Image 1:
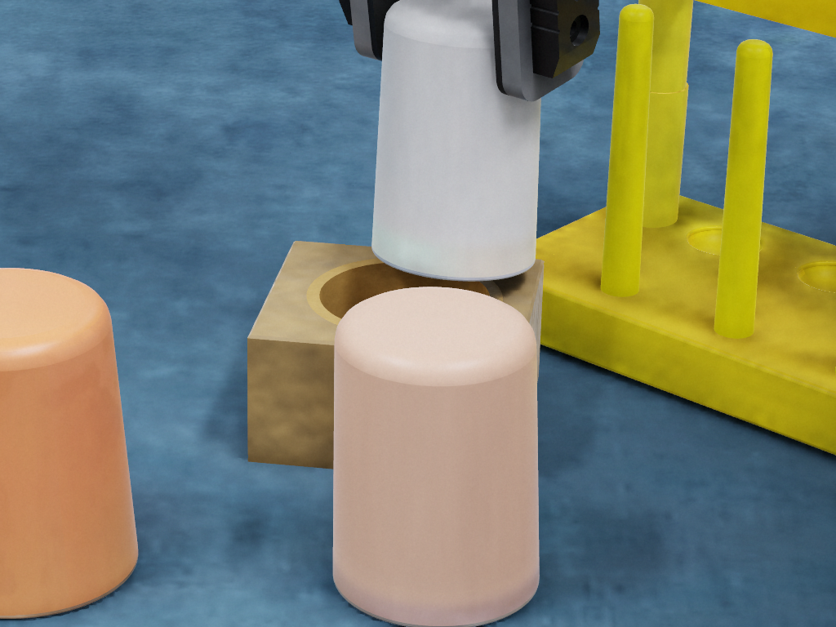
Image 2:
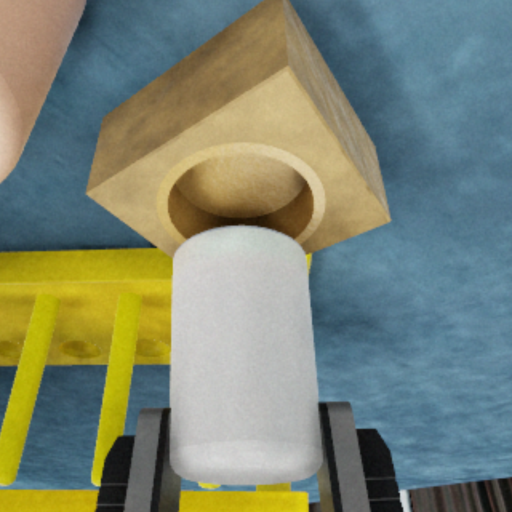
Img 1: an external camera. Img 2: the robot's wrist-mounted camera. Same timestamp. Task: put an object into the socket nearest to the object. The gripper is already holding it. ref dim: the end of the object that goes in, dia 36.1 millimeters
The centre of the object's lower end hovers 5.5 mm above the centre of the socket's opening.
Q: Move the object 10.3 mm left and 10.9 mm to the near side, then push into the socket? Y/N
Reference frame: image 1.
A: No. Swing the object's back end 3° left and 4° to the near side, pivoting on its leading end. Then make that move, and push it straight in.
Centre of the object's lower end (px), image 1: (453, 254)
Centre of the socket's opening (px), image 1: (404, 295)
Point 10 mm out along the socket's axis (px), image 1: (405, 253)
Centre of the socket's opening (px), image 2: (240, 210)
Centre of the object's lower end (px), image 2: (239, 264)
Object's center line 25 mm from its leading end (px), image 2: (241, 349)
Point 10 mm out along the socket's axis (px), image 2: (240, 241)
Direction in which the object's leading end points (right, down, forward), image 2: [-0.01, -0.89, 0.46]
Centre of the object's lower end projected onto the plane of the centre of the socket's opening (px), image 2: (239, 248)
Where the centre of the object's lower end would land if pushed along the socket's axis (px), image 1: (452, 276)
